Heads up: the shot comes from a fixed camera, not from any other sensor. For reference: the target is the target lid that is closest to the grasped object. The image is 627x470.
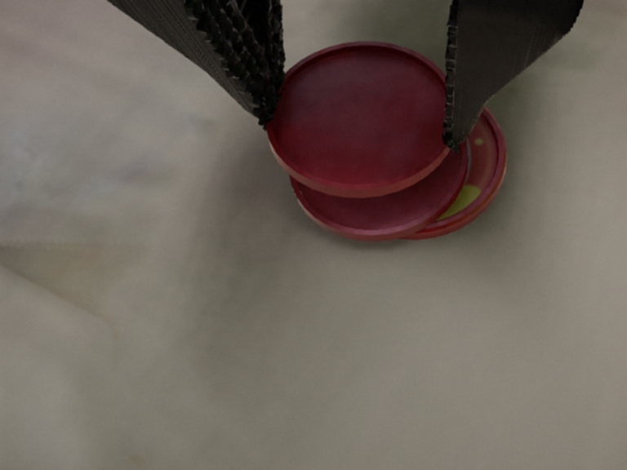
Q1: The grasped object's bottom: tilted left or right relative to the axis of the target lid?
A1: Left
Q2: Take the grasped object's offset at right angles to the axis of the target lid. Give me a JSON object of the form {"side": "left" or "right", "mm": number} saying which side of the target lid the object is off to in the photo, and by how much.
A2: {"side": "left", "mm": 2.0}
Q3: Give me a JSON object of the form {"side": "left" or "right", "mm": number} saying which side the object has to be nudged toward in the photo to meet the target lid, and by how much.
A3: {"side": "right", "mm": 2.0}
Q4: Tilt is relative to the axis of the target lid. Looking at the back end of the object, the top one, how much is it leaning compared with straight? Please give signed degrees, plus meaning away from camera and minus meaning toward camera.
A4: +3°
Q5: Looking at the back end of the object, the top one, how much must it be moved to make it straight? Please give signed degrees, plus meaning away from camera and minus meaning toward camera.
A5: -3°
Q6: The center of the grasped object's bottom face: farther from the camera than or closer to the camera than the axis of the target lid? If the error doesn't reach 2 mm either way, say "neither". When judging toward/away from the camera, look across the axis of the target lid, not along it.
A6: neither
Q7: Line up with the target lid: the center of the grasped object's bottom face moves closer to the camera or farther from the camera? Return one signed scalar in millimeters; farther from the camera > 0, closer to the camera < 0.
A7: -1.1
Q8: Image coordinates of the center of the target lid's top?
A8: (376, 155)
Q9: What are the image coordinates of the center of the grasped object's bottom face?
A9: (361, 121)
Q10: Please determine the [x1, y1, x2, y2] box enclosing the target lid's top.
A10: [288, 83, 467, 234]
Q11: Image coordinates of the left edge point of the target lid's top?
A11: (288, 175)
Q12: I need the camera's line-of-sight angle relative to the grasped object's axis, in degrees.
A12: 40
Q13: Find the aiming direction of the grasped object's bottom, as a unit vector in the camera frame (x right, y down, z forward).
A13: [0.09, 0.54, 0.84]
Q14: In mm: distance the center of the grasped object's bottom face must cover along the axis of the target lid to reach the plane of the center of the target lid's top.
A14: 15.3 mm
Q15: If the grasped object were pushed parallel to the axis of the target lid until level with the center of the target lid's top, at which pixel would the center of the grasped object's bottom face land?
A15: (368, 153)
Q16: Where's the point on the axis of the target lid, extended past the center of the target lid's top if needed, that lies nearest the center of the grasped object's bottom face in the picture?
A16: (369, 123)
